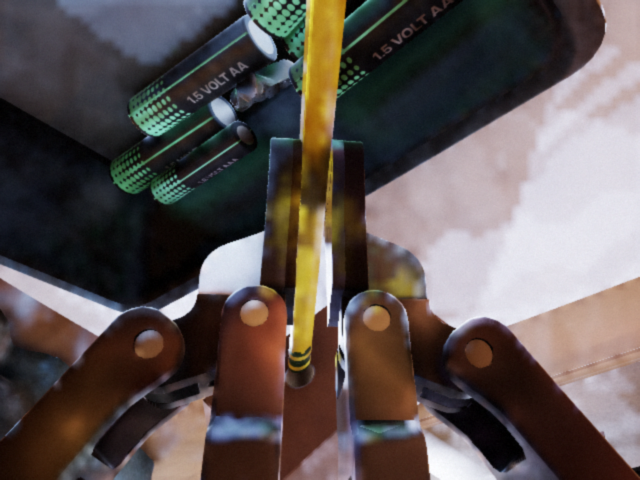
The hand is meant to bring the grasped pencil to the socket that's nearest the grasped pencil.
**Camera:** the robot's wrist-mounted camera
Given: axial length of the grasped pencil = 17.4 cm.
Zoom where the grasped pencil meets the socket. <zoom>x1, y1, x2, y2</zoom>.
<zoom>230, 300, 340, 410</zoom>
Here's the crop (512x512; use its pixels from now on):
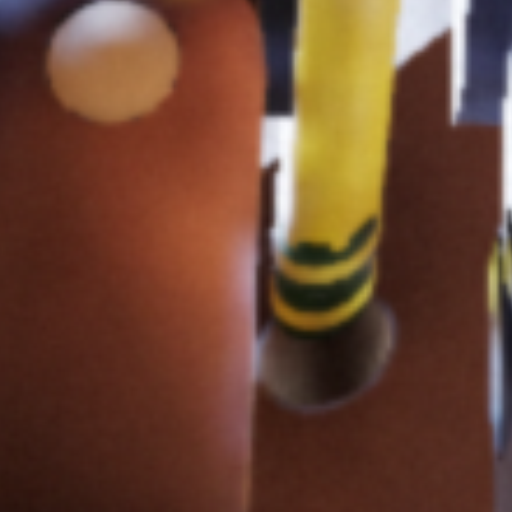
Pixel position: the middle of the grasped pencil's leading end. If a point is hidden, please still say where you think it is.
(325, 307)
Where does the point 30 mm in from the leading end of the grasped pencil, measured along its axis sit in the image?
(342, 79)
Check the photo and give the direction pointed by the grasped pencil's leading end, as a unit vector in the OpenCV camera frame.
[-0.06, 0.66, 0.75]
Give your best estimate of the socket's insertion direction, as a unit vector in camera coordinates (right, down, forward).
[-0.06, 0.69, 0.72]
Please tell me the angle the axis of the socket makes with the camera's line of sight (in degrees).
31°
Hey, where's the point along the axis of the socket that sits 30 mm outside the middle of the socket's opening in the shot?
(340, 109)
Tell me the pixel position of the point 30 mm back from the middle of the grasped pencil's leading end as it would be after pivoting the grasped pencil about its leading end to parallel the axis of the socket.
(340, 63)
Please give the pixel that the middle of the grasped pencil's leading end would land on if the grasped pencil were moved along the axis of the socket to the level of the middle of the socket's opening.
(324, 325)
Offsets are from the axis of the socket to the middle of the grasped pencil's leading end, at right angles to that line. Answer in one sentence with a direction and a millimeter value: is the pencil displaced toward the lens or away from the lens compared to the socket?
It is displaced 2 mm away from the lens.
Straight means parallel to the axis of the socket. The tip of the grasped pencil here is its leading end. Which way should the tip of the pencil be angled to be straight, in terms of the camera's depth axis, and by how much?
Toward the camera, 3°
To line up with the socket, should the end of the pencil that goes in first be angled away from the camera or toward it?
toward
